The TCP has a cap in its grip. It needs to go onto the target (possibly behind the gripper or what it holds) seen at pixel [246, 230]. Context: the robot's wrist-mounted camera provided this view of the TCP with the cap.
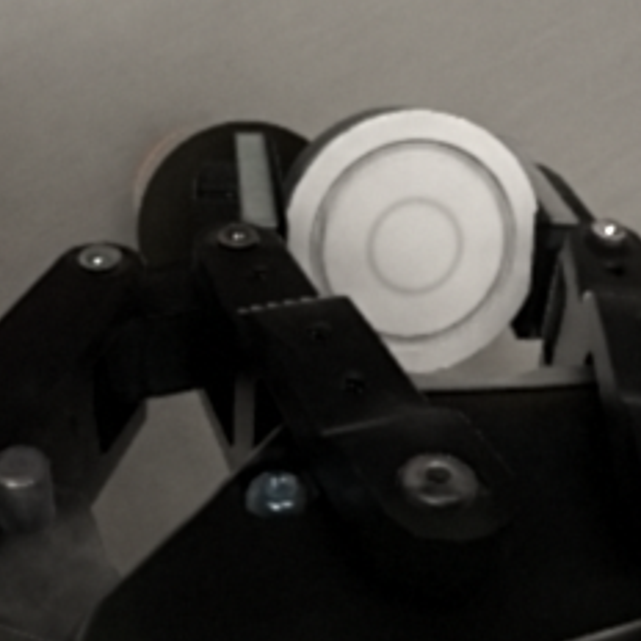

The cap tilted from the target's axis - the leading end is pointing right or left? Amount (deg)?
right, 3°
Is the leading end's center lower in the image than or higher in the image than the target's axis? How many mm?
higher, 2 mm
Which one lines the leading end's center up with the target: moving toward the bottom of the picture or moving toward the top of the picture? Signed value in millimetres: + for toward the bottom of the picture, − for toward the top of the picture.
+2
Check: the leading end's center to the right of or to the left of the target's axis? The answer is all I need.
right
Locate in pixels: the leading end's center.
(395, 230)
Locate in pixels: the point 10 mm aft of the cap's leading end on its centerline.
(411, 243)
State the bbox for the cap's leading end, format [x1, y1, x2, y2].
[273, 107, 512, 349]
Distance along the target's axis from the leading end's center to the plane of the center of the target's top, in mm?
Unclear when looking along the axis: roughly 18 to 36 mm. A look from the side would settle it.
